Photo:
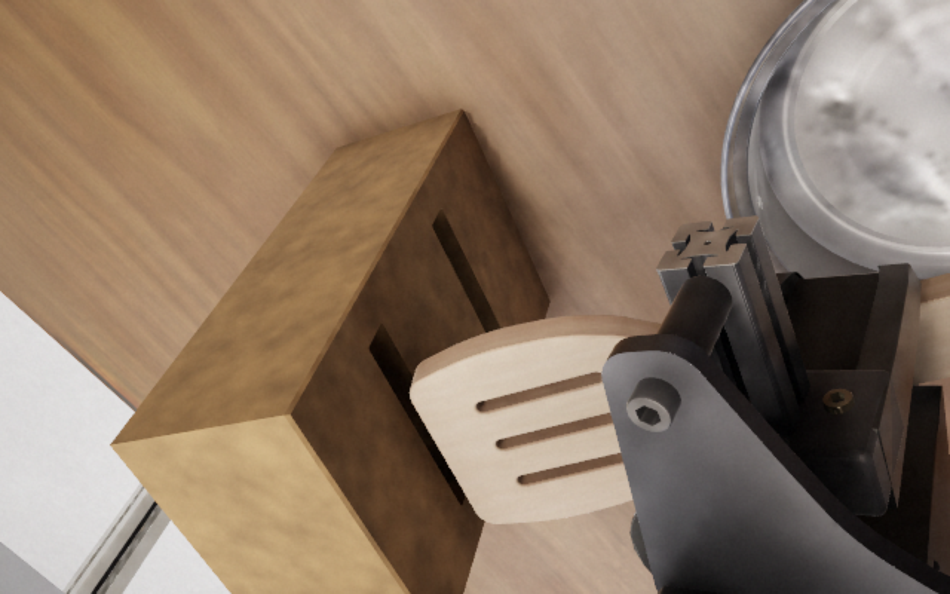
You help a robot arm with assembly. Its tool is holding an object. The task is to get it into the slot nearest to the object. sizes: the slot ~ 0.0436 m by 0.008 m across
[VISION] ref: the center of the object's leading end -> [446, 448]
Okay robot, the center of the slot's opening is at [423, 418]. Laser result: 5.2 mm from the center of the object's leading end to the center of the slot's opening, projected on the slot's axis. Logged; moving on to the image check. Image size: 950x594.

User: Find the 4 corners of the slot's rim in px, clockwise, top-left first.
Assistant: [381, 322], [470, 478], [461, 507], [368, 348]
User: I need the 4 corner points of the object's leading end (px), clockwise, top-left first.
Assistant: [410, 367], [483, 499], [480, 524], [403, 390]
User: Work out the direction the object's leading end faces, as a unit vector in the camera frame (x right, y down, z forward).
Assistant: [-0.91, 0.27, 0.31]
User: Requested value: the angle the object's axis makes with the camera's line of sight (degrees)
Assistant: 68°
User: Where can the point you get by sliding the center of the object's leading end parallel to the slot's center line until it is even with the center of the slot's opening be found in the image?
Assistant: [423, 451]
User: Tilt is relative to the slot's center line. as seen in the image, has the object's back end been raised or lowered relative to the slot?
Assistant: it's been raised.
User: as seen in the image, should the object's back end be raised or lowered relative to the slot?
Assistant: it should be lowered.
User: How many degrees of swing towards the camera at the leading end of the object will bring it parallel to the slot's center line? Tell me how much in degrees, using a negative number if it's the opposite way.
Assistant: -6
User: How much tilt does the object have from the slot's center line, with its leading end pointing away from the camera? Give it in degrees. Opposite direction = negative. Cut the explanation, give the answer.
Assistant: -6
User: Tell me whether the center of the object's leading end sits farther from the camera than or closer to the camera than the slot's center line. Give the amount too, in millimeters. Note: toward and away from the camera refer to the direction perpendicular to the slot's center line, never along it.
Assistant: Closer, 1.9 mm
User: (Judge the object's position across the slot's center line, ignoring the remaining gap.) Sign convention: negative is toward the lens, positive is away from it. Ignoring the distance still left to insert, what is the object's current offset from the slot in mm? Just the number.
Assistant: -1.9
